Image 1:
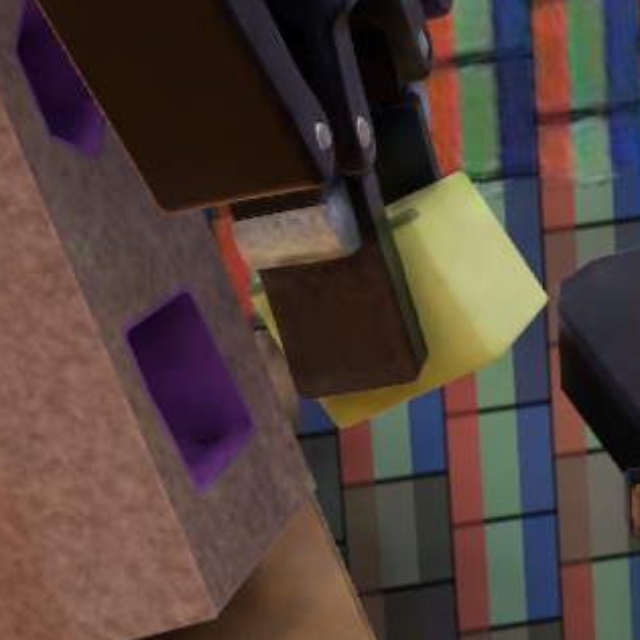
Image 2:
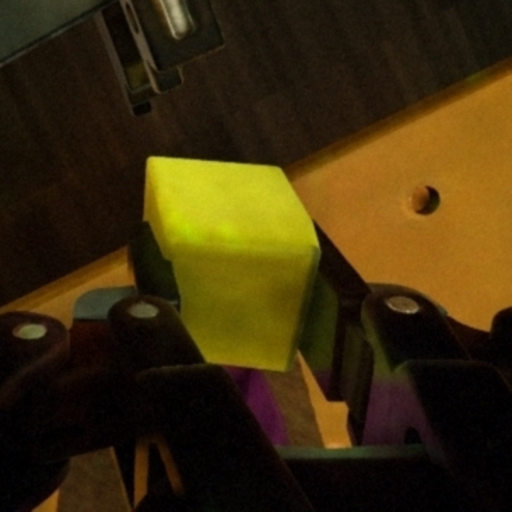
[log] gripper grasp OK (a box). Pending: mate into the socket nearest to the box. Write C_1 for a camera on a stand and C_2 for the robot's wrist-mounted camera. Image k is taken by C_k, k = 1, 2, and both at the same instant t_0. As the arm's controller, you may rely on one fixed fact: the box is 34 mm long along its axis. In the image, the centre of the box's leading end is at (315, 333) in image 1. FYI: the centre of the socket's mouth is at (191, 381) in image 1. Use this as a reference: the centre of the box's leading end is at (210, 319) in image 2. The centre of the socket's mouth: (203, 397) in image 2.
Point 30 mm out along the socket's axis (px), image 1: (343, 336)
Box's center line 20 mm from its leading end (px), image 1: (412, 288)
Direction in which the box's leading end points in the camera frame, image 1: [-0.79, 0.39, 0.48]
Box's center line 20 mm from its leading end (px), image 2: (219, 252)
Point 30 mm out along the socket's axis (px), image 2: (211, 297)
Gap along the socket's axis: 25.3 mm
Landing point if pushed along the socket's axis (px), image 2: (203, 402)
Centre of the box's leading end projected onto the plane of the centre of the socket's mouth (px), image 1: (187, 372)

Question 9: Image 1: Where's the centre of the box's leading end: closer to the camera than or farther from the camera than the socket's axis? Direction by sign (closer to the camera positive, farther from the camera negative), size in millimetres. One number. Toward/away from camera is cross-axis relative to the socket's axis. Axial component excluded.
+0.2

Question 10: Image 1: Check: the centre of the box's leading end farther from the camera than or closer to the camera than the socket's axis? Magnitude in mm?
0.2 mm closer

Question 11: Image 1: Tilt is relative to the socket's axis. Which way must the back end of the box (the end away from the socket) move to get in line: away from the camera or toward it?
Away from the camera

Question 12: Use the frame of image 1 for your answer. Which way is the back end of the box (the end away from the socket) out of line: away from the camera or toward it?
Toward it

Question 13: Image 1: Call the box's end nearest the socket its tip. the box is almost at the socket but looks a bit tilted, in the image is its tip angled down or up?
its tip is angled down.

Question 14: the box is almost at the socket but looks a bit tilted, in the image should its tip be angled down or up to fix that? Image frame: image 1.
its tip should be angled up.
